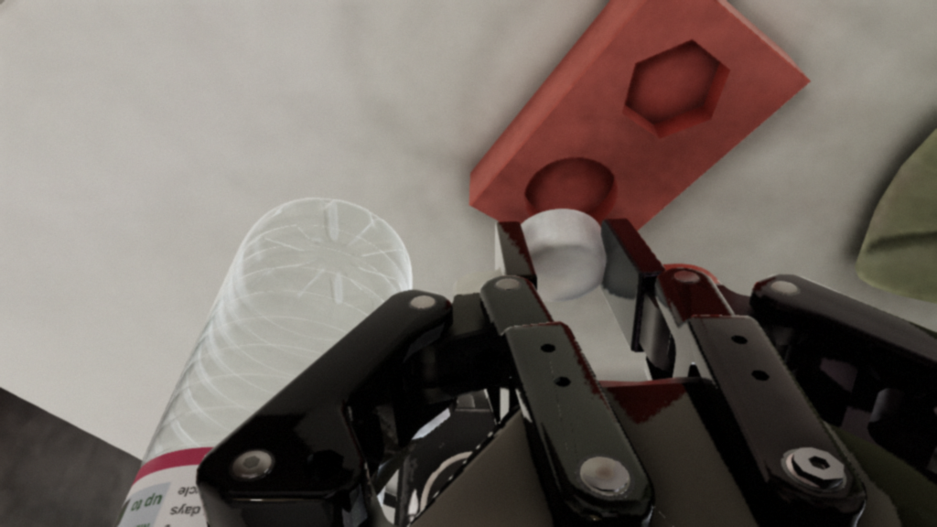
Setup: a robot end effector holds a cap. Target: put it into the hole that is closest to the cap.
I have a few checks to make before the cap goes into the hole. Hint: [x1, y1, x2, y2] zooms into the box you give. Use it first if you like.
[430, 50, 670, 290]
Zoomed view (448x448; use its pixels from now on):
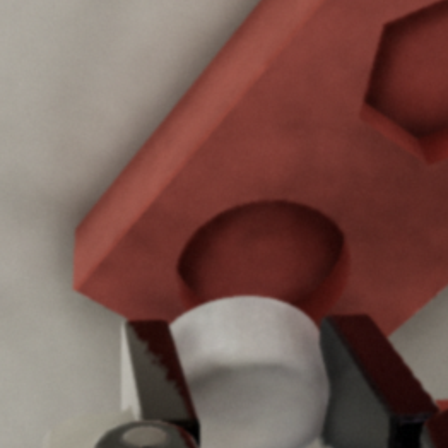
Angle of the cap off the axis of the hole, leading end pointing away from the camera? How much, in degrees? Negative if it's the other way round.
-4
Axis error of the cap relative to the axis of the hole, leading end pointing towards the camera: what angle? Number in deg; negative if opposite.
4
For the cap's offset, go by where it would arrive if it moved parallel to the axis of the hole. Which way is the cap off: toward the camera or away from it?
Away from the camera, 4.4 mm.
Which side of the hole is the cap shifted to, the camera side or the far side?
The far side, 4.4 mm.
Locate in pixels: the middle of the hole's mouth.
[262, 273]
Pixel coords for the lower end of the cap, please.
[236, 359]
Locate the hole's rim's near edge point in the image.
[253, 201]
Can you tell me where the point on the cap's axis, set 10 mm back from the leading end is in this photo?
[243, 405]
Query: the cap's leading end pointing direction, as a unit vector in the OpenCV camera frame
[-0.01, -0.74, 0.67]
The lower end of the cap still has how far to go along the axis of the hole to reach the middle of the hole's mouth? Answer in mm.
15.3 mm
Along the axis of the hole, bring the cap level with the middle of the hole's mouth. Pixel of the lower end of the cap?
[228, 299]
